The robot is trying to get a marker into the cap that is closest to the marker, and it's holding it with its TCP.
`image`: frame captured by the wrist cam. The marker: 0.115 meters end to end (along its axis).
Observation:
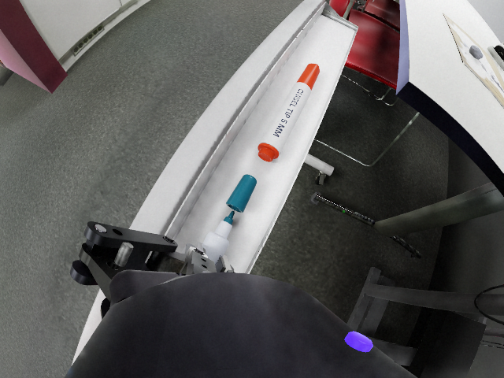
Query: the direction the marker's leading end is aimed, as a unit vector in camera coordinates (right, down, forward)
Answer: [0.45, -0.84, 0.32]
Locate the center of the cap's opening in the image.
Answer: [234, 208]
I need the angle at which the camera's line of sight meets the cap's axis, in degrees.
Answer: 80.2
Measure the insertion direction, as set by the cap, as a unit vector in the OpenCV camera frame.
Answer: [0.45, -0.85, 0.28]
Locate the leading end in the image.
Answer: [234, 210]
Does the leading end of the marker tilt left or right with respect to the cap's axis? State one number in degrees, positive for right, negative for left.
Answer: -0.1
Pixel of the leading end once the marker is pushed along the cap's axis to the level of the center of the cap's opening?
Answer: [234, 208]
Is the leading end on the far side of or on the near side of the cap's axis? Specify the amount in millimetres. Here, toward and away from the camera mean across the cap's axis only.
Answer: Unclear from this view: somewhere between 7.0 mm to the near side and 13.0 mm to the far side. I'd look again from closer, or from another side.
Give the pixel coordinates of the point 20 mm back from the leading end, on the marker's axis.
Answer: [222, 231]
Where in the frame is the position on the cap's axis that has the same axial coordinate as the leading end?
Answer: [233, 209]
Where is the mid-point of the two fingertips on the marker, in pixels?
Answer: [205, 261]
